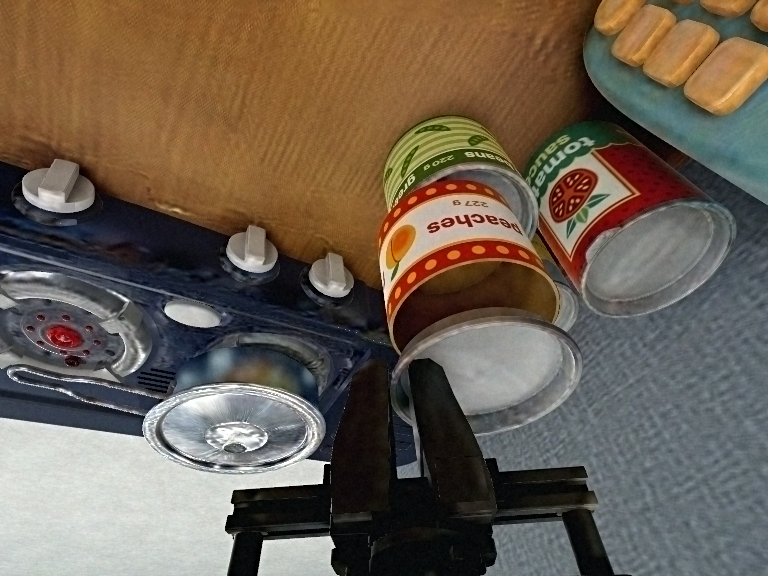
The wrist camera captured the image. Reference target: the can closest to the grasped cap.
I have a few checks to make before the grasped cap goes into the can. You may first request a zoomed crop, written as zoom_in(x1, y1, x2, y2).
zoom_in(330, 170, 630, 470)
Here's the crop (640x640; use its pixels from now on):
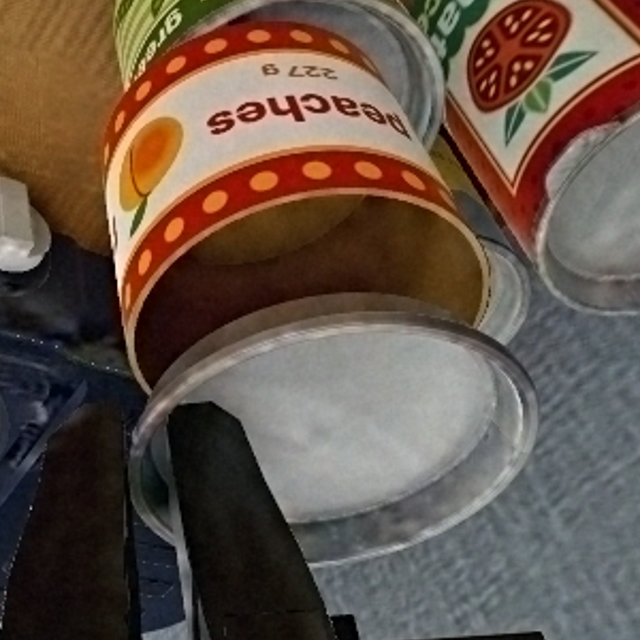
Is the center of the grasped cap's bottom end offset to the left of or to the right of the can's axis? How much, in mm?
3.2 mm left
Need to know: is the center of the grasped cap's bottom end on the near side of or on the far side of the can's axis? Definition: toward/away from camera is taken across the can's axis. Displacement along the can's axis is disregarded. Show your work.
Leading end at (317, 418), can at (307, 327)
Gap along the axis ≈ 16.9 mm
Pushed straight in, it lands at (293, 343)
Its miss has a component of 11.1 px to the far side
Scale that way ≈ 3.51 px/mm
Offset = 11.1 / 3.51 = 3.2 mm
=> far side
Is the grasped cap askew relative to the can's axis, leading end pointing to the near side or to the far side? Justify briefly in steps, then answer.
If it were straight, the grasped cap would be seen about 56° from end-on
It's seen about 54° from end-on
Its tail end leans 56 - 54 = 2° to the near side, so its leading end points to the far side
=> far side
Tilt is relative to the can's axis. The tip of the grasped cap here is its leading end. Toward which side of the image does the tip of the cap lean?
Right
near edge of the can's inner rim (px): (267, 203)
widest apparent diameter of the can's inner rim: 356 px
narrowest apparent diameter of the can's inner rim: 227 px
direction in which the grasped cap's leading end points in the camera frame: [-0.06, -0.67, 0.74]
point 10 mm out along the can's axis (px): (322, 370)
